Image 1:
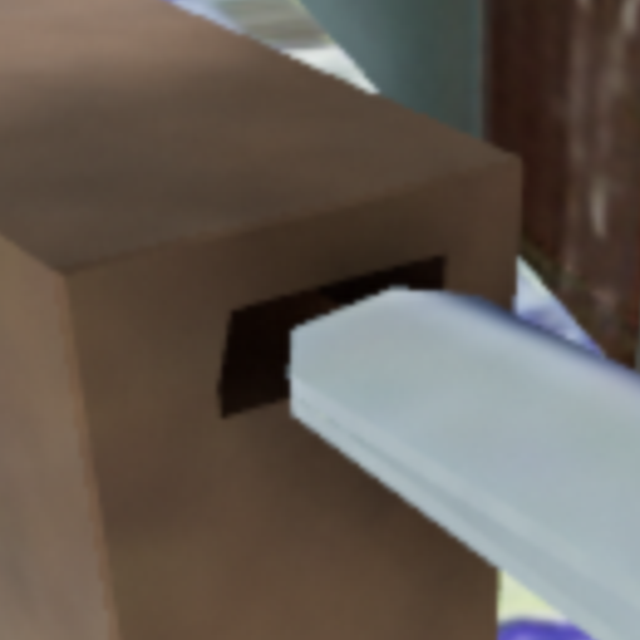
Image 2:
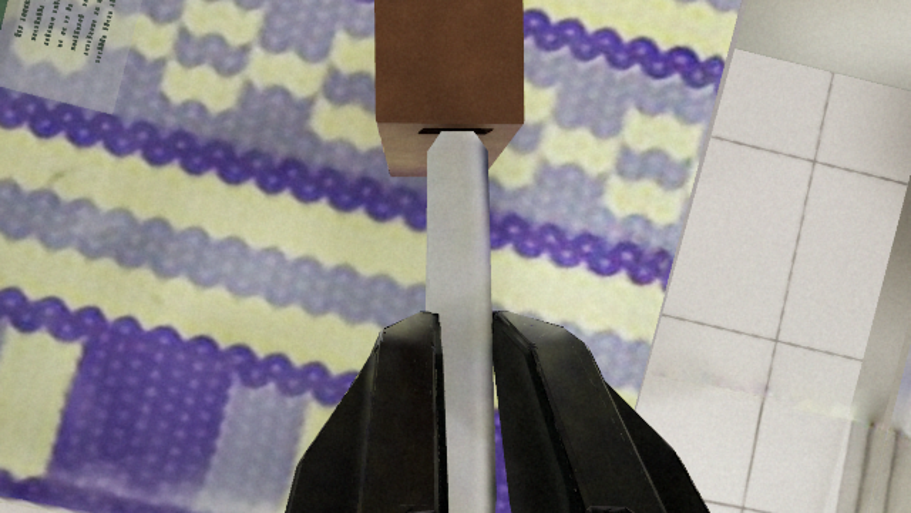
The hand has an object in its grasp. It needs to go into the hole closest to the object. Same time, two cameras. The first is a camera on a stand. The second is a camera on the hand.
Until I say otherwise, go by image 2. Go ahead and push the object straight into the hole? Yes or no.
No. Twist the object 6 degrees clockwise, as seen from its back end. Then push it straight in.
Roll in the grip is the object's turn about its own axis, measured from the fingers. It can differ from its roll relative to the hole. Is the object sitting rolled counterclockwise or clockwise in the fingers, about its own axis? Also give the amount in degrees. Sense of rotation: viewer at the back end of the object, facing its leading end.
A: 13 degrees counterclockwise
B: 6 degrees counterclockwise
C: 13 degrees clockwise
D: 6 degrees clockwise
B
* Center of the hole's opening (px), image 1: (334, 335)
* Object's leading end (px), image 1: (343, 328)
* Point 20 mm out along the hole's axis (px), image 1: (602, 497)
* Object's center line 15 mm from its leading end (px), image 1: (537, 445)
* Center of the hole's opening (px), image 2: (455, 131)
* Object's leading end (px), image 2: (457, 132)
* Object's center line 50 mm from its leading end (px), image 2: (459, 411)
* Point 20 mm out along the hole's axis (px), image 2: (456, 242)
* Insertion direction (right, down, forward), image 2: [-0.01, -1.00, 0.02]
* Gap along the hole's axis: 0.2 mm
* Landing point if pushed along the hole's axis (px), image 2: (457, 131)
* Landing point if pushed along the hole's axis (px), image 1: (340, 326)
